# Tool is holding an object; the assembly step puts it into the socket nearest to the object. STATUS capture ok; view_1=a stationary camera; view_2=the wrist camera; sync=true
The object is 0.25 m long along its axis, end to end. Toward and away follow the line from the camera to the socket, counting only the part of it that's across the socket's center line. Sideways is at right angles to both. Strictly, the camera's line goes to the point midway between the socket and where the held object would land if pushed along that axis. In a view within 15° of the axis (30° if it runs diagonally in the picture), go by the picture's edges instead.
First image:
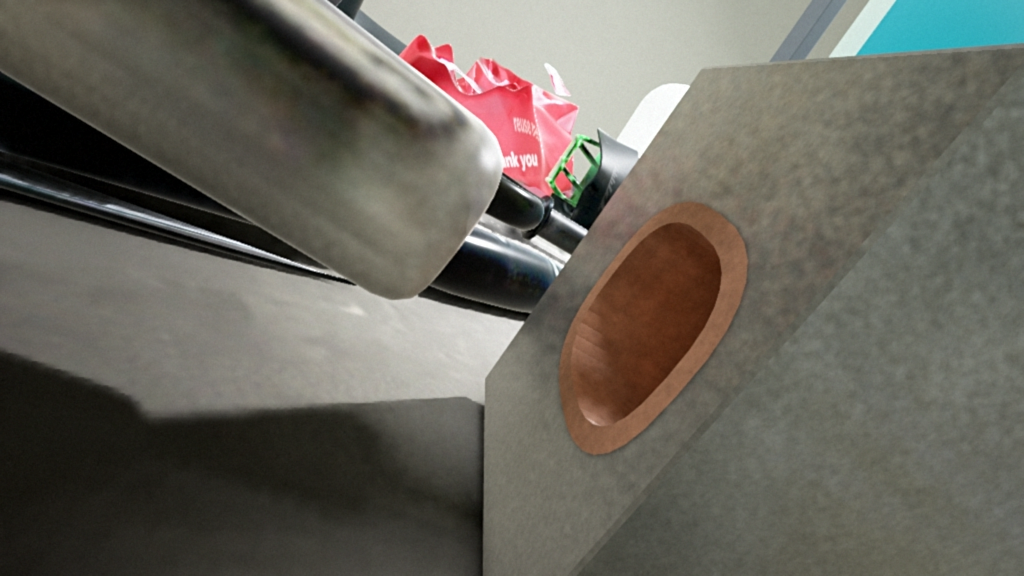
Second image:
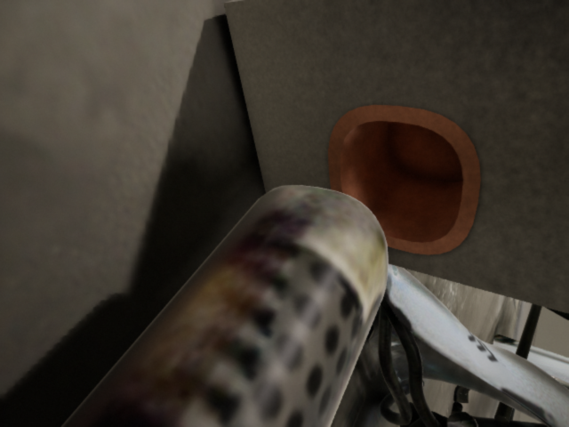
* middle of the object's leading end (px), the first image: [458, 226]
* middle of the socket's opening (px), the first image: [633, 316]
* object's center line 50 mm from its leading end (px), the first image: [159, 19]
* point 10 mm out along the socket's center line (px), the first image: [586, 288]
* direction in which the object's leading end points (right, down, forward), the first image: [0.79, 0.53, 0.31]
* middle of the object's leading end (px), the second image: [328, 237]
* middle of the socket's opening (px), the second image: [395, 185]
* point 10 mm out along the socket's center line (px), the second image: [381, 203]
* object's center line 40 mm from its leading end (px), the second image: [230, 391]
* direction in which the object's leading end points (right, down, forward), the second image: [0.47, -0.60, 0.65]
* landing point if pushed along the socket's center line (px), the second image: [385, 170]
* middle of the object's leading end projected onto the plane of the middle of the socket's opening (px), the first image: [617, 319]
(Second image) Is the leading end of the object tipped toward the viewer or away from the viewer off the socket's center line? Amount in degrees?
0 degrees
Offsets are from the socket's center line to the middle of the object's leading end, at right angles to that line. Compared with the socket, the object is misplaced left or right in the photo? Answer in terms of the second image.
Left
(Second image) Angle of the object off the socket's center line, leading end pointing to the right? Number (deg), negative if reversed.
-6
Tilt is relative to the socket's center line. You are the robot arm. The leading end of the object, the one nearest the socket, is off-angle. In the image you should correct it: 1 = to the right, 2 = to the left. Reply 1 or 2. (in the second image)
1
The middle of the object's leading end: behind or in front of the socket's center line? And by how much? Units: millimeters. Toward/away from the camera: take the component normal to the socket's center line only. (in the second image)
in front, 2 mm
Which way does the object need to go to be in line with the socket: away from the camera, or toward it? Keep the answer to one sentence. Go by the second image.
It needs to go away from the camera.
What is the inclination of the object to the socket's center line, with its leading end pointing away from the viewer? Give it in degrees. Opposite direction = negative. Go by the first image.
5
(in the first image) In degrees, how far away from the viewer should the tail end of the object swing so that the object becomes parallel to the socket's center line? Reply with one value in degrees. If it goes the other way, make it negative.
5
